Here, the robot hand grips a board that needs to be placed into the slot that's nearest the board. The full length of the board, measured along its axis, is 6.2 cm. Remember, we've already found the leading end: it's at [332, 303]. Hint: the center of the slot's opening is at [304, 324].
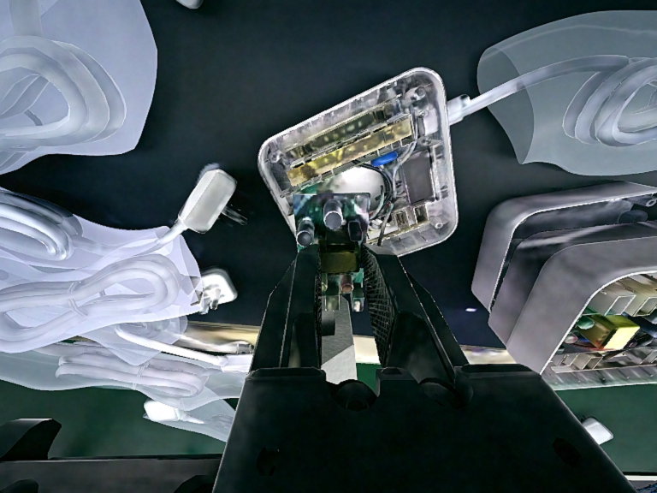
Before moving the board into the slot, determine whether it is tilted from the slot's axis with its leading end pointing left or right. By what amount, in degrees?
6° left

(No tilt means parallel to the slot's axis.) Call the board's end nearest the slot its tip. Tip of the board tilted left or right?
Left

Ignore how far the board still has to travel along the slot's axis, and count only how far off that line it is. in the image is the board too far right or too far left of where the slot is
too far right

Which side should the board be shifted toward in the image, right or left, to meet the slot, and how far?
Left, 18.4 mm

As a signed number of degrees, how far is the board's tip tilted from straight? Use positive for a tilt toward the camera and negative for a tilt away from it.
-2°

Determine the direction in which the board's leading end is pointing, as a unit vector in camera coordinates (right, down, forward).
[0.01, 0.85, 0.53]

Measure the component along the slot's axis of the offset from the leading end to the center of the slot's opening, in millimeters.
16.1

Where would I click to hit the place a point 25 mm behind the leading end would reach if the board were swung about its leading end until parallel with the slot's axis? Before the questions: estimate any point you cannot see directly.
[327, 268]

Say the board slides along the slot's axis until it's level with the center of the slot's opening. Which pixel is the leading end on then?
[335, 322]
